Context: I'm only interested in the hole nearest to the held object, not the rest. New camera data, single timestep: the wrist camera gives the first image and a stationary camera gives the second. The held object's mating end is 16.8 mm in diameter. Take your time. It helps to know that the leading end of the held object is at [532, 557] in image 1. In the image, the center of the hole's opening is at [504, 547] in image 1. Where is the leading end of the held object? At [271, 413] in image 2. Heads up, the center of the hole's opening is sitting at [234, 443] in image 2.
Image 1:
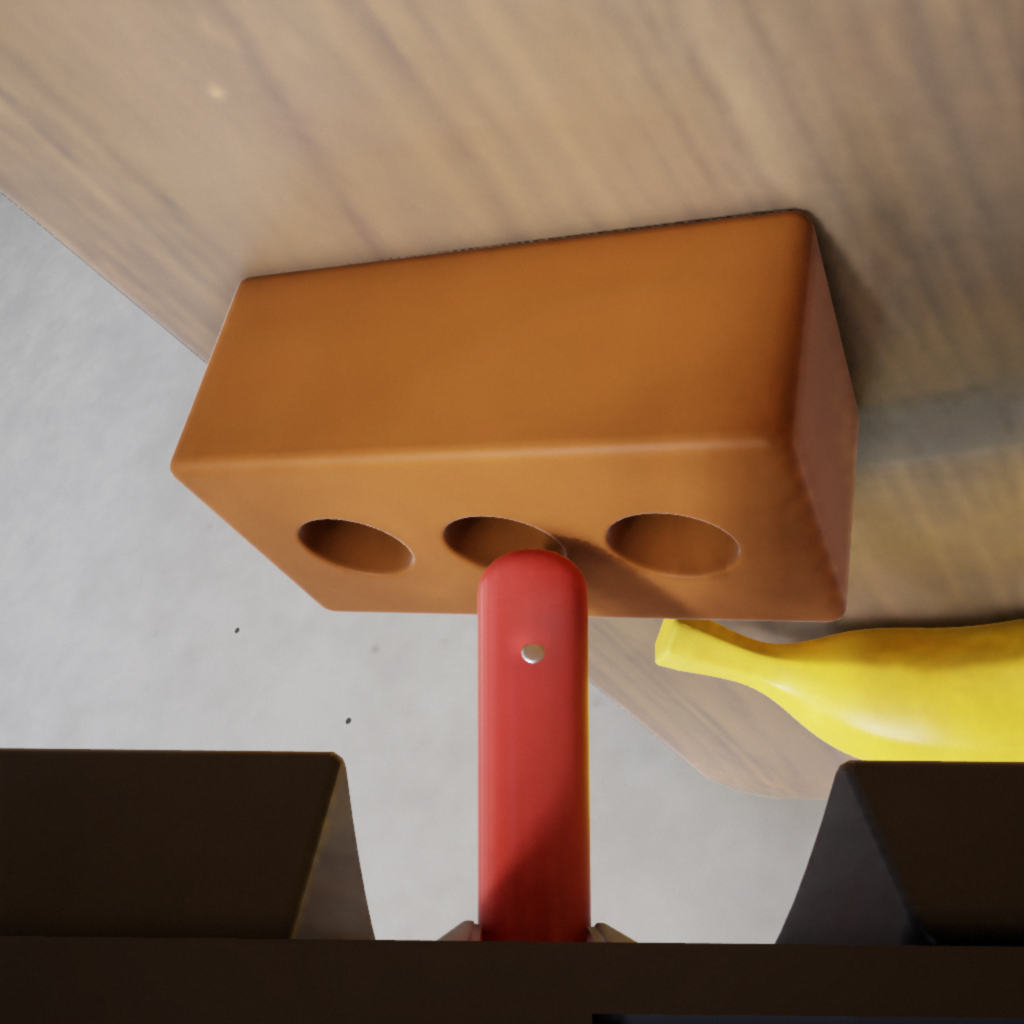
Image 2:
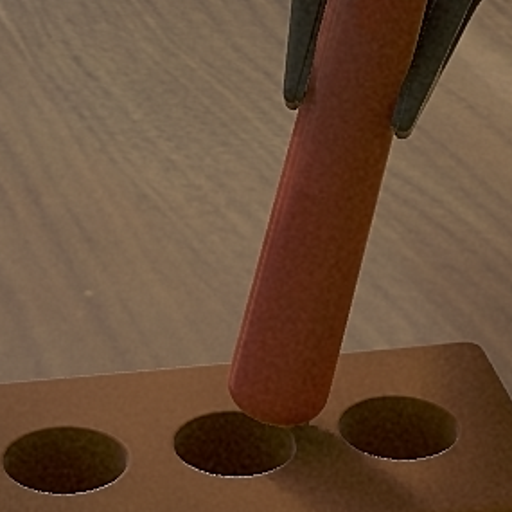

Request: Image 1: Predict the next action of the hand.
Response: Tilt the held object's tail end 10° left, pivoting on its leading end. Move the held object 4.6 mm left and 5.4 mm away from the camera. Then push it straight in.
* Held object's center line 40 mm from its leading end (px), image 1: [533, 816]
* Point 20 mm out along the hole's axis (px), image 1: [480, 663]
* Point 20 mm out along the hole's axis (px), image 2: [238, 337]
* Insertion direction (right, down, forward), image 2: [-0.06, 0.86, 0.50]
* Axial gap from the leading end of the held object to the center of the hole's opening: 3.4 mm
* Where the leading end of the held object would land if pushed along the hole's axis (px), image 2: [270, 431]
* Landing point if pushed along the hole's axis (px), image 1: [536, 538]
